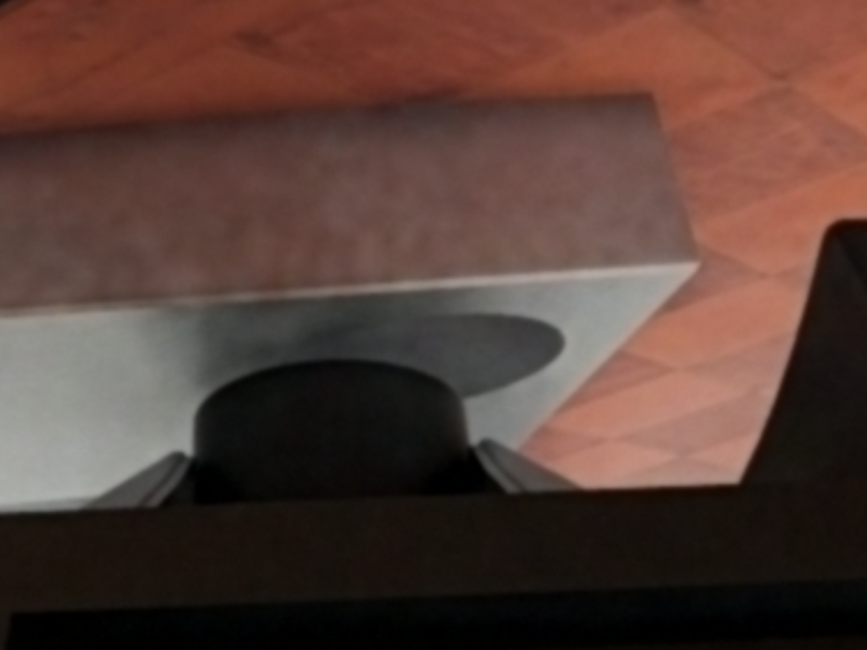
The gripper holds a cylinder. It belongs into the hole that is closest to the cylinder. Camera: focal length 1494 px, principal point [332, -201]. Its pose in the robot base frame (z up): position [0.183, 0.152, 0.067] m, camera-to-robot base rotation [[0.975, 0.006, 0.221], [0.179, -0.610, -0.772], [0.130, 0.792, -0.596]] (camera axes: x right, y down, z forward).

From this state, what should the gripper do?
Swing the cylinder's tail end 5 degrees right and 9 degrees away from the camera, pivoting on its leading end. Move the cylinder 0.009 m right. Then guide it straight in.
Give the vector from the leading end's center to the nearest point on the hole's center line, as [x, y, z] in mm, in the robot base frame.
[9.2, 1.6, 0.0]
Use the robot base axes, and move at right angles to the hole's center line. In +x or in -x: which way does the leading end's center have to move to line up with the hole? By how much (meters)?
0.009 m +x
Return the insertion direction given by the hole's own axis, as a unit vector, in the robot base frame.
[0.00, 0.00, -1.00]
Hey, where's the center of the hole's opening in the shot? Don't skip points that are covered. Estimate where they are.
[411, 368]
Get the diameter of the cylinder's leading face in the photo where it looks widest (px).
273
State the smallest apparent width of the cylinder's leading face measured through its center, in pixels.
114
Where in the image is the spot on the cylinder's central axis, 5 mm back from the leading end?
[332, 466]
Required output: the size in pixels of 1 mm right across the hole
9.3
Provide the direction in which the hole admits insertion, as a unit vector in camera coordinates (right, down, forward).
[-0.13, -0.79, 0.60]
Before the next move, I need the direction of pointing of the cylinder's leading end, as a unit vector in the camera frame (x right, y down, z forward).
[-0.04, -0.70, 0.71]
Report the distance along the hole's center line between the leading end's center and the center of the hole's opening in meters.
0.004 m
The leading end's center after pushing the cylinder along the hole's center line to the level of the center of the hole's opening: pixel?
[325, 379]
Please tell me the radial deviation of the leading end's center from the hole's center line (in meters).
0.009
